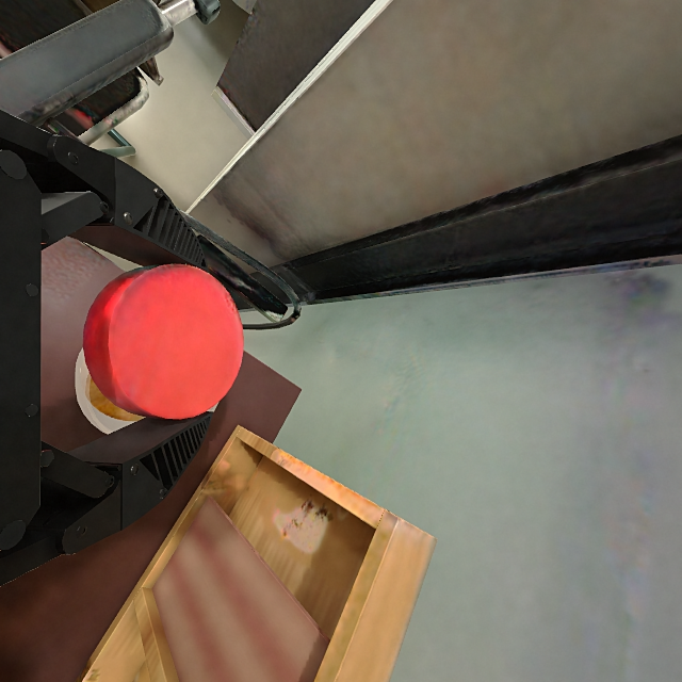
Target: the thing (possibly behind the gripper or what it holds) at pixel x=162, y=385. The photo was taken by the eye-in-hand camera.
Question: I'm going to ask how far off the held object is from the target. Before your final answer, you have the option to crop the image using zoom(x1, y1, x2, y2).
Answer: zoom(0, 200, 400, 600)
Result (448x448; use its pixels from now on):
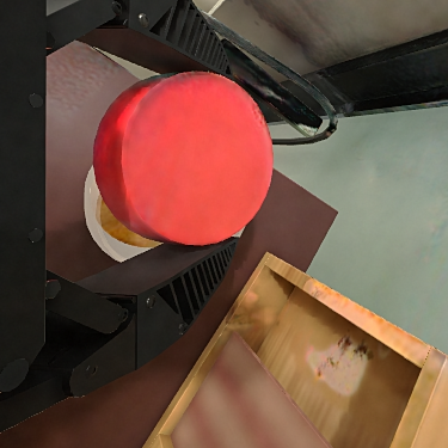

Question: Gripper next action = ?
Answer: Swing the held object's rear end 25 deg to the left, pivoting on its leading end. Shift the held object 23.8 mm toward the bottom of the picture. Then push it straight on.
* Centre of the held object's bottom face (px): (188, 158)
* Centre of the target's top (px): (182, 207)
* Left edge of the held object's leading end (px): (92, 160)
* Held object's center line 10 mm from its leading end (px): (204, 158)
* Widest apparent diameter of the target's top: 157 px
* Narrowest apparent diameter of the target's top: 133 px
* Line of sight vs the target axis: 14 deg
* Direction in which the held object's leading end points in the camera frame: [-0.91, 0.01, 0.42]

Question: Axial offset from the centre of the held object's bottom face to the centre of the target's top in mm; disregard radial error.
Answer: Unclear when looking along the axis: about 10 to 31 mm. A side view would help.
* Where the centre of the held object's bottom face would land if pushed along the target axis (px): (180, 157)
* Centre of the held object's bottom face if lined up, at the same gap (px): (190, 212)
